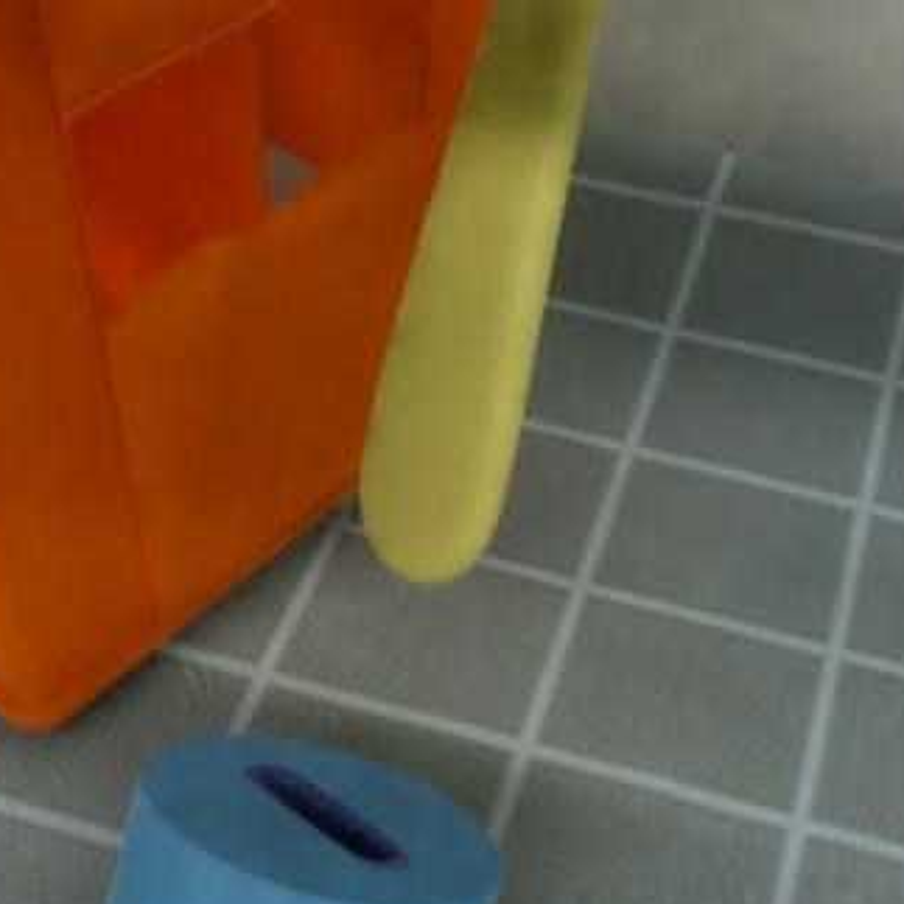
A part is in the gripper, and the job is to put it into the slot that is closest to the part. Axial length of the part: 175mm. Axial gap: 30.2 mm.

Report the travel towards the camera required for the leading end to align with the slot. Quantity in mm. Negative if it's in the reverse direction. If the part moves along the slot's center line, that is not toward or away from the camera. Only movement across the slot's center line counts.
7
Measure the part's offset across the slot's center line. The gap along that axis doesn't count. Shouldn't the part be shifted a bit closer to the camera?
Yes
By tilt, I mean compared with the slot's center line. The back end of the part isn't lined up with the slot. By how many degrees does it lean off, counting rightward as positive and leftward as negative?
-3°
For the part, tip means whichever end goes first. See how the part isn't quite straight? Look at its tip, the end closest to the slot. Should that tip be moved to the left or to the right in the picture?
Left
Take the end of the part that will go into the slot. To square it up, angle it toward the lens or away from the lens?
Toward the lens
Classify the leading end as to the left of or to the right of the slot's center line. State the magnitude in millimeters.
1 mm right
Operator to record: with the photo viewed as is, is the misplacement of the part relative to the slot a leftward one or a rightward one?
Rightward
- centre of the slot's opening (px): (326, 814)
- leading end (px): (408, 578)
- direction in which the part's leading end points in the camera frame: [-0.23, 0.91, 0.35]
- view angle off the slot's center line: 67°
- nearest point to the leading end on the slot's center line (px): (394, 588)
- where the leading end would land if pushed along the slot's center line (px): (341, 796)
